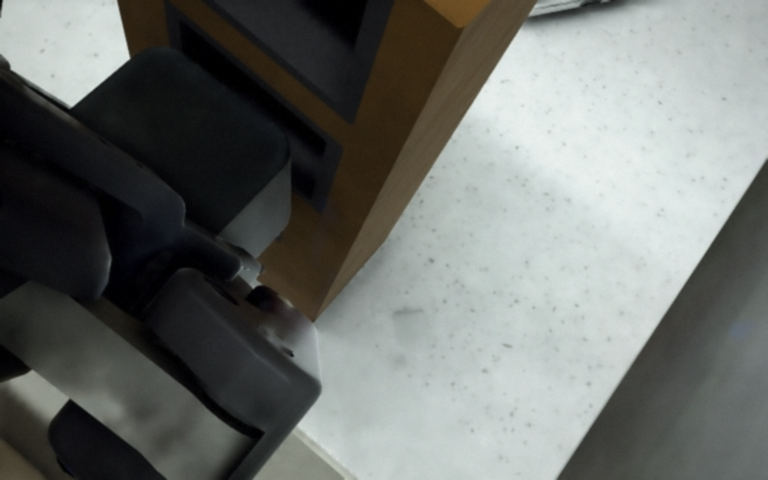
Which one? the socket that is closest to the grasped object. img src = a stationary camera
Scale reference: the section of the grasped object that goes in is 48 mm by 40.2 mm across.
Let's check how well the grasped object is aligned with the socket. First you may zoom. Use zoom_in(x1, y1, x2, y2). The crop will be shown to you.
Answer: zoom_in(70, 0, 360, 290)
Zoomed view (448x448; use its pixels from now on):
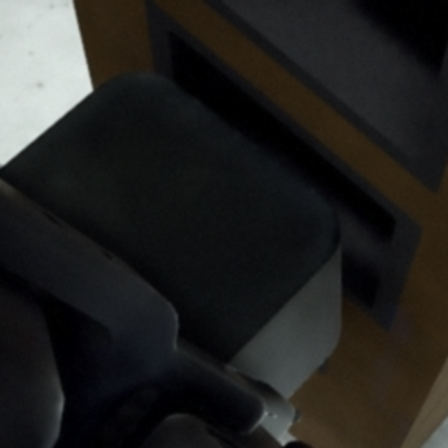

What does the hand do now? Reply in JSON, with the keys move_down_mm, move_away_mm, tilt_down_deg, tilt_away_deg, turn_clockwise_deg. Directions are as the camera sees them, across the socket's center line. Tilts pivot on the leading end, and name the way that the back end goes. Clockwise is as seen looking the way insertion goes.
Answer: {"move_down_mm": 0.2, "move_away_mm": 0.4, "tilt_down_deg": 0, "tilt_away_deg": 0, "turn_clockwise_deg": 5}

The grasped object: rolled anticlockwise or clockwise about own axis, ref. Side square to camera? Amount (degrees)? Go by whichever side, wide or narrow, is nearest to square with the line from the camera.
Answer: 23° anticlockwise
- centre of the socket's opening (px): (278, 180)
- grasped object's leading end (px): (258, 198)
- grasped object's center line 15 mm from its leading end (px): (198, 255)
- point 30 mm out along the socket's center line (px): (158, 296)
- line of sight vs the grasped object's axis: 71°
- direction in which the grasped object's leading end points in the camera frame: [0.62, -0.70, 0.36]

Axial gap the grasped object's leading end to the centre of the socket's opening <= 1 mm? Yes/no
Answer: no
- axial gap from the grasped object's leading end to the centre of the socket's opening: 5.1 mm
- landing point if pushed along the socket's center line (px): (278, 179)
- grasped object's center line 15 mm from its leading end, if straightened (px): (198, 255)
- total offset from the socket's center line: 0.4 mm
